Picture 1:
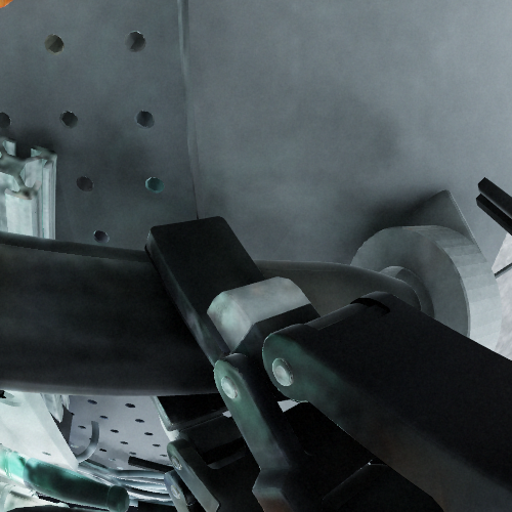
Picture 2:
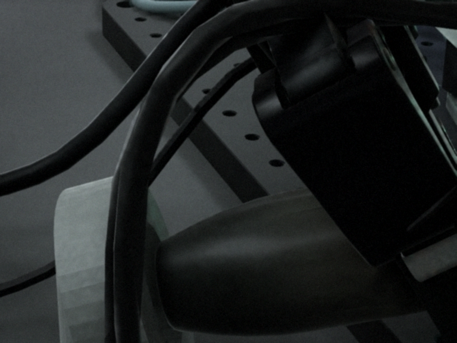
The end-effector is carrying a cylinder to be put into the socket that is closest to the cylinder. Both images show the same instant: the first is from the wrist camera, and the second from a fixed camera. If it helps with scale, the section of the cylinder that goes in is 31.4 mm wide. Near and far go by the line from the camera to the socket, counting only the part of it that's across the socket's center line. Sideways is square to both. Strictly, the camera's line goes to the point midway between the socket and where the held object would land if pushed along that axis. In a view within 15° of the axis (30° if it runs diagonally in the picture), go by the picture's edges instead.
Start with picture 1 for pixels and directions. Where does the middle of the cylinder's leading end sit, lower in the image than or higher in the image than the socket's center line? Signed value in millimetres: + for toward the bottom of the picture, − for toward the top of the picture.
-0.4
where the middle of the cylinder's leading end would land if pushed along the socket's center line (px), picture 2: (160, 287)
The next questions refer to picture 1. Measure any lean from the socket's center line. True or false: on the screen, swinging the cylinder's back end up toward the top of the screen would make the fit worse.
True
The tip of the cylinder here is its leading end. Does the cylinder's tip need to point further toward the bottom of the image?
No
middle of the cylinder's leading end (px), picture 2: (164, 286)
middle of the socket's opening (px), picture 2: (162, 285)
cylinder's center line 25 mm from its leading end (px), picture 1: (345, 318)
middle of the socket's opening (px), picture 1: (397, 314)
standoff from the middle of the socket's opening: 1.2 mm
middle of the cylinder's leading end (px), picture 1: (399, 313)
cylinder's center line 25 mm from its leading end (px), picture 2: (252, 270)
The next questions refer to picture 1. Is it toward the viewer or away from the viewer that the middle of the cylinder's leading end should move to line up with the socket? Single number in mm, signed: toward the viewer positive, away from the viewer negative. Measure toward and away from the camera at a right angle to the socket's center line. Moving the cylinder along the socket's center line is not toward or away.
-2.6
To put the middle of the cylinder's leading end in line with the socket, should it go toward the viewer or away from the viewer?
away
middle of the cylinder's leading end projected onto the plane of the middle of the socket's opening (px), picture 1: (401, 312)
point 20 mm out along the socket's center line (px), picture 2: (230, 268)
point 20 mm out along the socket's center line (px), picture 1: (355, 322)
